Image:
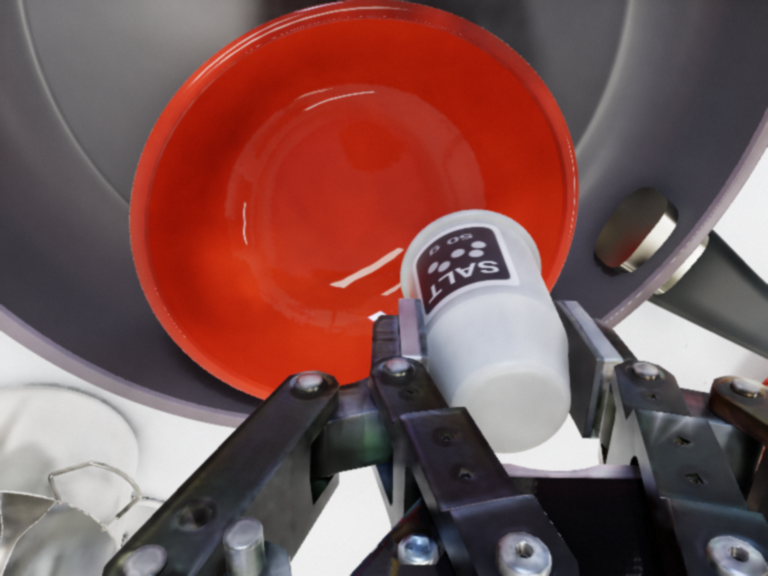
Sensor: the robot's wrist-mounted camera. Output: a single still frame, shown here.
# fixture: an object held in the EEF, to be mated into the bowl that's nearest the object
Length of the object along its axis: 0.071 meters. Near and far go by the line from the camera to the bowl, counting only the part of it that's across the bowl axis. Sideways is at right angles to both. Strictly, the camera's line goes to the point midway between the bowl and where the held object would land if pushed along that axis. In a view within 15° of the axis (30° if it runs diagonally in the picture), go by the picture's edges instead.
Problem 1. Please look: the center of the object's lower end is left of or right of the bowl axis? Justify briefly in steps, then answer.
Leading end at [469, 273], bowl at [370, 247]
Gap along the axis ≈ 25.7 mm
Pushed straight in, it lands at [447, 238]
Its miss has a component of 72.7 px right
Scale that way ≈ 2.72 px/mm
Offset = 72.7 / 2.72 = 26.7 mm
=> Right
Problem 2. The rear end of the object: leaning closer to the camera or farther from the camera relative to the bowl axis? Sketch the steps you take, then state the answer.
Leading end at [469, 273]
50 mm back along its center line: [496, 360]
If it were straight, that would be at [530, 368]
The difference has a component of 19.5 px closer to the camera
At about 2.71 px/mm, that's 19.5 / 2.71 = 7.2 mm
Its rear end leans asin(7.2 / 50) = 8° that way, so its leading end points farther from the camera
=> Closer
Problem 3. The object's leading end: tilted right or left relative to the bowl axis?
Right
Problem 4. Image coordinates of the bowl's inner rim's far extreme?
[444, 380]
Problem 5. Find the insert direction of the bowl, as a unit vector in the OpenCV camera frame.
[-0.20, -0.52, 0.83]
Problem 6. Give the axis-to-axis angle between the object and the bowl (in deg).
12 degrees
